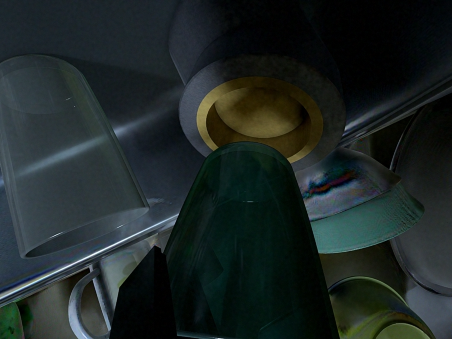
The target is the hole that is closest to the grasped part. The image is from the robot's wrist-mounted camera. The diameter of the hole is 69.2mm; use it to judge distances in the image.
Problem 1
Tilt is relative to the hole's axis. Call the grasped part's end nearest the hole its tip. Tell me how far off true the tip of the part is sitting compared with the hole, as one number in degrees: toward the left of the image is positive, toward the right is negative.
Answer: 3.9°
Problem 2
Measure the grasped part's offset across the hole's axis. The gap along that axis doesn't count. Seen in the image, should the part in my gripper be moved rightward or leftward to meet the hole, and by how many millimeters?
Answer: Rightward, 2.7 mm
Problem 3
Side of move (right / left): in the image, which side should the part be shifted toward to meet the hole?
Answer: Right
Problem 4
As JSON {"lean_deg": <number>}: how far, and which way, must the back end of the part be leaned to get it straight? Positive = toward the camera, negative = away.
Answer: {"lean_deg": -3.9}
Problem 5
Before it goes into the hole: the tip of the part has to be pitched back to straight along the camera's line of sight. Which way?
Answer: Toward the lens
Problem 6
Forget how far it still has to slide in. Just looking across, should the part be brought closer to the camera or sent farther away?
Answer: closer
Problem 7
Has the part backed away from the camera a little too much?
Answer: Yes
